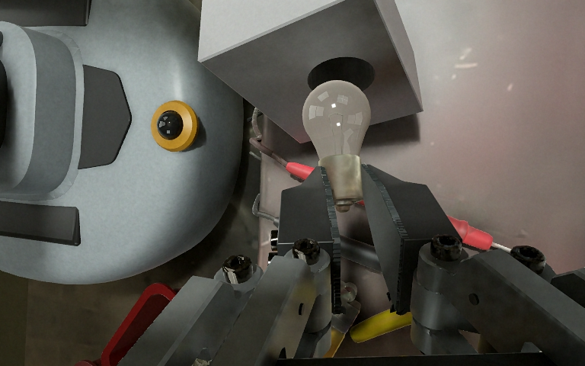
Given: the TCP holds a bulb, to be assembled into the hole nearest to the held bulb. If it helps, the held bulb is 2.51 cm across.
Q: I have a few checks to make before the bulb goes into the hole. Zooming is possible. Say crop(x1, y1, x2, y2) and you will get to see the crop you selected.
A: crop(180, 30, 440, 290)
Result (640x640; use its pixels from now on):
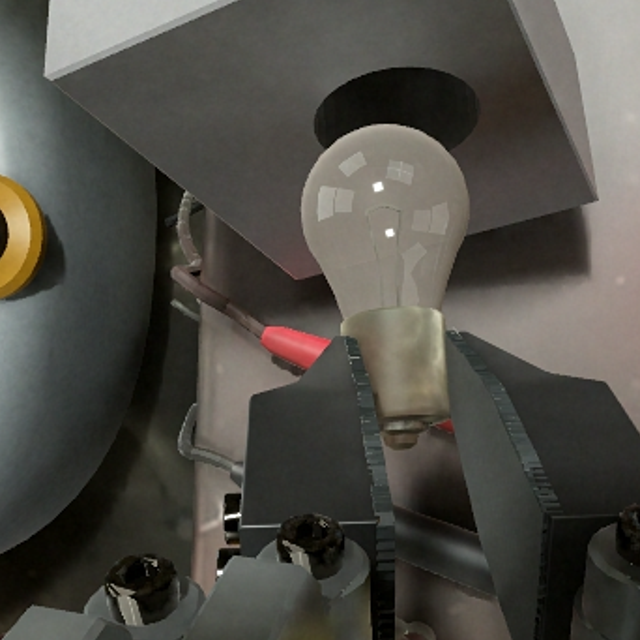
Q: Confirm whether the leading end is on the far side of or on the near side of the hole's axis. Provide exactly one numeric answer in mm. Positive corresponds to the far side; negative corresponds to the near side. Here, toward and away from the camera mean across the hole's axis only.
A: -2
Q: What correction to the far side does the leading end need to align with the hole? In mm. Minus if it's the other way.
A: +2
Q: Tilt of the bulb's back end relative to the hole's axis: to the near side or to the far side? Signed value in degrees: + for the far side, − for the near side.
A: +9.6
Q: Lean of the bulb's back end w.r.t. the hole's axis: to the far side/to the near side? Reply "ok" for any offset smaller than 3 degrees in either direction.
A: Far side
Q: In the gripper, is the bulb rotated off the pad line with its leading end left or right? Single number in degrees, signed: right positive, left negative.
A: -0.8
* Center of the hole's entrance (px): [396, 121]
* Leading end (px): [378, 132]
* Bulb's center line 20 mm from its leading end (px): [387, 258]
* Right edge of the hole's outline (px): [480, 111]
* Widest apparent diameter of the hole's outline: 168 px
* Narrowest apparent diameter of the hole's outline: 98 px
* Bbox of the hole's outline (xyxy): [313, 67, 480, 167]
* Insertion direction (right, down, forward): [-0.02, -0.94, 0.34]
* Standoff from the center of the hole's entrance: 3 mm
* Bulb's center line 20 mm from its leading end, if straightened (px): [387, 249]
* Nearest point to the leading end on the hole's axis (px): [397, 138]
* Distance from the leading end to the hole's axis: 4 mm
